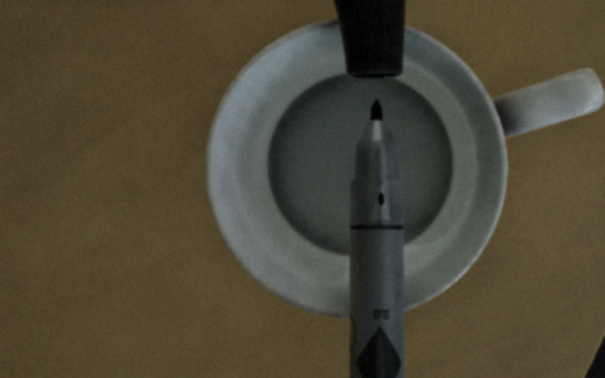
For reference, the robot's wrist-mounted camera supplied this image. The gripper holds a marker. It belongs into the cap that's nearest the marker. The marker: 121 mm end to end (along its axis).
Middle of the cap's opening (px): (374, 75)
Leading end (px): (376, 97)
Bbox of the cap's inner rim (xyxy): [350, 72, 398, 77]
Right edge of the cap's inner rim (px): (399, 74)
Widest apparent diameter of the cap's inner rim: 49 px
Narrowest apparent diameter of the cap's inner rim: 5 px
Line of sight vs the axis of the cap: 84.1 degrees
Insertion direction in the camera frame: [0.00, -1.00, -0.07]
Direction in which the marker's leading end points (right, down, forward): [0.01, -1.00, 0.06]
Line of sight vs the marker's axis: 78.7 degrees
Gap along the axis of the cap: 7 mm
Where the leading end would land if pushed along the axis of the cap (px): (376, 74)
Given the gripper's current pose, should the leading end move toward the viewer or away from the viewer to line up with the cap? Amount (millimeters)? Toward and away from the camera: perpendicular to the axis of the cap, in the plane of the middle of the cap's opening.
Can't tell exactly from this view: somewhere between 9 mm toward and 5 mm away. A closer look or another angle would help.
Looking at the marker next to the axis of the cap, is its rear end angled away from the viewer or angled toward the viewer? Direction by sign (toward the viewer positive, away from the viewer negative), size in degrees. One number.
7.2
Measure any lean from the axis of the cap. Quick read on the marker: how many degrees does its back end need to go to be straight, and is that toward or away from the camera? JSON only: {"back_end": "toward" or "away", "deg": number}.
{"back_end": "away", "deg": 7.2}
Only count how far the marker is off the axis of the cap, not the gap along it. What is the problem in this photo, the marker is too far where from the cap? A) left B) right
B
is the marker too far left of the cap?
no
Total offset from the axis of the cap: 2 mm
